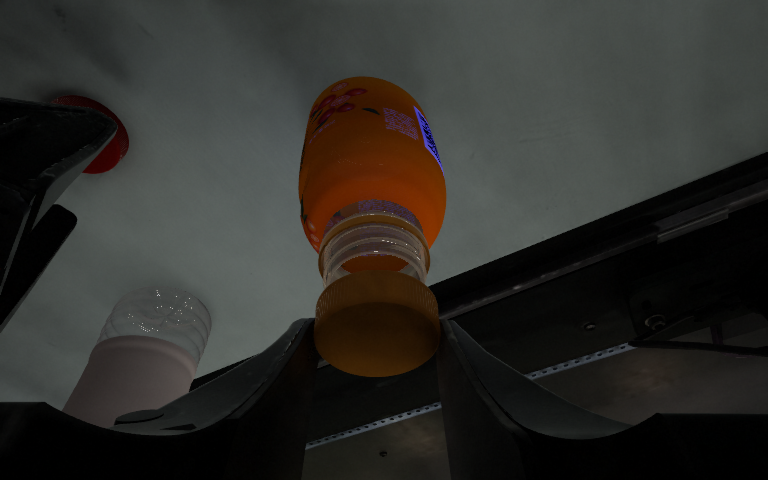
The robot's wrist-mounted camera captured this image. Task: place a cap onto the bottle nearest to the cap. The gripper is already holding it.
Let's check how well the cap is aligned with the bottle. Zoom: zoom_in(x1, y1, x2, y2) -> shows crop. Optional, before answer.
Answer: zoom_in(290, 190, 460, 360)
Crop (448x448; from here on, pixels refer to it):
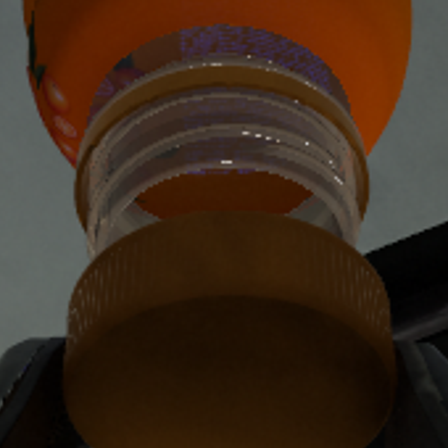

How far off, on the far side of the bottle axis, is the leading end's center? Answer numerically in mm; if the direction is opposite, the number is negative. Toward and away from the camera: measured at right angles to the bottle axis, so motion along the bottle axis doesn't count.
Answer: 3.1

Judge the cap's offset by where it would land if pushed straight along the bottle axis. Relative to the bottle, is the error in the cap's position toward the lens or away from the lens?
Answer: Away from the lens

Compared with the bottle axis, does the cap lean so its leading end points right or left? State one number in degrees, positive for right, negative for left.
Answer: 1.1
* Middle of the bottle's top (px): (225, 258)
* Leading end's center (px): (229, 324)
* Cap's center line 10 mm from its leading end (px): (230, 390)
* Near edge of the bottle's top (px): (221, 159)
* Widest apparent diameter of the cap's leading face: 322 px
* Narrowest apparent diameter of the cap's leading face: 210 px
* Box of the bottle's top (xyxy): [94, 161, 355, 341]
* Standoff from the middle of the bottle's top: 8.3 mm
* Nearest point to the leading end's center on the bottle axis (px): (226, 307)
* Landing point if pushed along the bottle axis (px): (227, 274)
